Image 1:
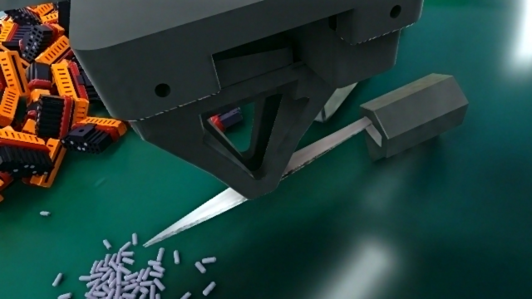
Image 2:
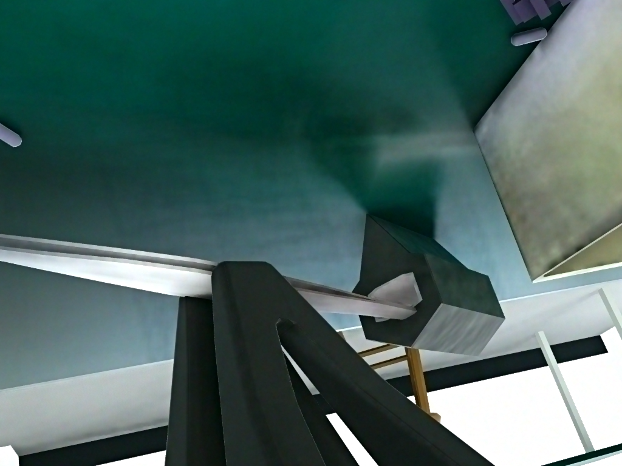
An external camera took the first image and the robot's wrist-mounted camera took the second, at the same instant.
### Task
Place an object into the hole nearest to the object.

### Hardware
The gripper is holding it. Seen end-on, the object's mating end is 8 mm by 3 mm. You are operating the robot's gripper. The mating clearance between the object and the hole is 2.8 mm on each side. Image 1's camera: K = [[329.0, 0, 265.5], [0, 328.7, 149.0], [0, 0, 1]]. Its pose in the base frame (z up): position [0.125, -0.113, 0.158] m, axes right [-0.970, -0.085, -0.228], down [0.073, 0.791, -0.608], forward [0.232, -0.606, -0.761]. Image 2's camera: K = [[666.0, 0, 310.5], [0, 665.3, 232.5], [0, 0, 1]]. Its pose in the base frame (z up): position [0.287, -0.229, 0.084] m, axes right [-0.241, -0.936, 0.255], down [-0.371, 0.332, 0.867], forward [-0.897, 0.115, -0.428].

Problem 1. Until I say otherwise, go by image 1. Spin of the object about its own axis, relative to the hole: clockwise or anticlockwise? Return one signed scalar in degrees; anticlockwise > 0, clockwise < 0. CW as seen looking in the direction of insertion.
2
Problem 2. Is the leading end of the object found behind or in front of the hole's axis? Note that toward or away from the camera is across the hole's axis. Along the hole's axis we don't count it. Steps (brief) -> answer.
Image 1: leading end at (369, 120), hole at (372, 131)
Image 2: leading end at (408, 313), hole at (394, 297)
Let g be the gap along the axis, d the offset away from image 1's camera, and s the offset downward in image 1
s ≈ -5.8 mm
In image 1 it looks -0.9 mm out along the axis: 0.94 g + 0.35 d + 0.01 s = -0.9
In image 2 it looks 3.4 mm across the axis (down is positive): -1.0 d - 0.02 s = 3.4
Solving: g = 0.3 mm, d = -3.3 mm
So: In front
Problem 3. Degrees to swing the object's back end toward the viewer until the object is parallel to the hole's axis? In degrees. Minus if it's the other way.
-2
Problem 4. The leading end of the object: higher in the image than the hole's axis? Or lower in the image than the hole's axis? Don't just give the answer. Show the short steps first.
Leading end at (369, 120), hole at (372, 131)
Gap along the axis ≈ 0.3 mm
Pushed straight in, it lands at (369, 119)
Its miss has a component of 11.8 px toward the top of the picture
Scale that way ≈ 2.03 px/mm
Offset = 11.8 / 2.03 = 5.8 mm
So: Higher
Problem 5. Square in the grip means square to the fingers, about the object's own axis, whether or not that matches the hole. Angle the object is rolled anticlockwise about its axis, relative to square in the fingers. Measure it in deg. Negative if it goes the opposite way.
-3
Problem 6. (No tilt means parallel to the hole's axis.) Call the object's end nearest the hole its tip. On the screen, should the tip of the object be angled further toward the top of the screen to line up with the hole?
No
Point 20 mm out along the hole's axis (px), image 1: (336, 147)
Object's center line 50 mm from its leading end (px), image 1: (280, 170)
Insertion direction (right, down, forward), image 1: [0.91, -0.40, 0.05]
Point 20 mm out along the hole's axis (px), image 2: (352, 287)
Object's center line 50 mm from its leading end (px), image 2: (272, 291)
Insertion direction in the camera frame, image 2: [0.62, 0.19, 0.76]
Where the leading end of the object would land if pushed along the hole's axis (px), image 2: (409, 313)
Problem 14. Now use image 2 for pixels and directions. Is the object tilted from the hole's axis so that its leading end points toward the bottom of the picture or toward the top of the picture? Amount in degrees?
Up, 1°
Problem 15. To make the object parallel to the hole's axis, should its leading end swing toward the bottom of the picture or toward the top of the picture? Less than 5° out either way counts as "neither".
neither
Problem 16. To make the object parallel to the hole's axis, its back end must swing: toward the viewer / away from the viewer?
Toward
